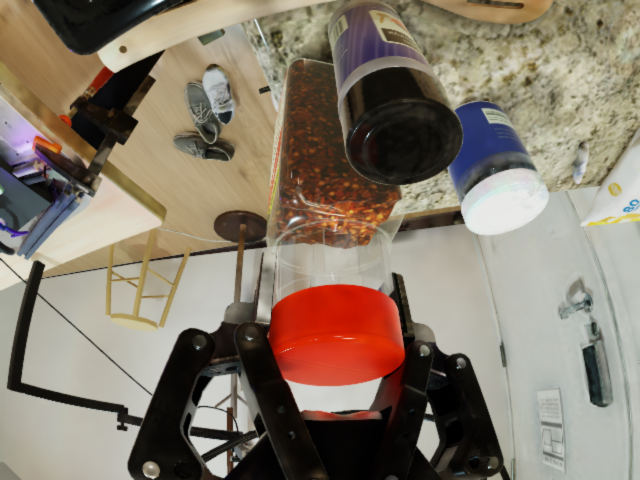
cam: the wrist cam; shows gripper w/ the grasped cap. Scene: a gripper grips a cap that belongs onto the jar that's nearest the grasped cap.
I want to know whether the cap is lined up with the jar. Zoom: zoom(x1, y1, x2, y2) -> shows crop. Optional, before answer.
zoom(200, 210, 420, 430)
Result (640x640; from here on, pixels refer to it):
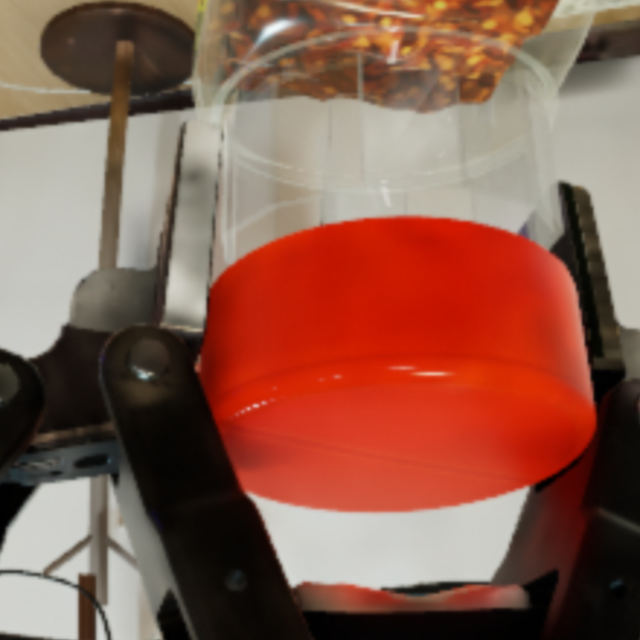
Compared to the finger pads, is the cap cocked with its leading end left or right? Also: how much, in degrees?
1° left
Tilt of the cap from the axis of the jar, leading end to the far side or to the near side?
far side
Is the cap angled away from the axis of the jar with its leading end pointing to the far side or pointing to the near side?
far side
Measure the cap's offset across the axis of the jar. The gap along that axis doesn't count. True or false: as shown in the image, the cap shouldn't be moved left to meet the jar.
True
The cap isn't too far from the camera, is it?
Yes, it is.
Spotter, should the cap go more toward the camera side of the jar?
Yes
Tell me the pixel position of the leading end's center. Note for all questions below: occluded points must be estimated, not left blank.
x=390, y=322
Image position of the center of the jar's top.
x=391, y=250
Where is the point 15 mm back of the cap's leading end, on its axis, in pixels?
x=394, y=413
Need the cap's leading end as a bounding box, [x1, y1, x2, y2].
[202, 215, 575, 397]
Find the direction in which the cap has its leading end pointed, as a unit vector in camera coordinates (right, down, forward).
[-0.02, -0.72, 0.69]
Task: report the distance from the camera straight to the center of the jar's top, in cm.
13.3 cm
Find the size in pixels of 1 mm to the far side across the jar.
2.2
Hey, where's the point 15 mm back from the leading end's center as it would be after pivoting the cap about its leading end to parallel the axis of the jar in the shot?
x=394, y=420
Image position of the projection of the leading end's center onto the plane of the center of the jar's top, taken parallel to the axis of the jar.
x=387, y=265
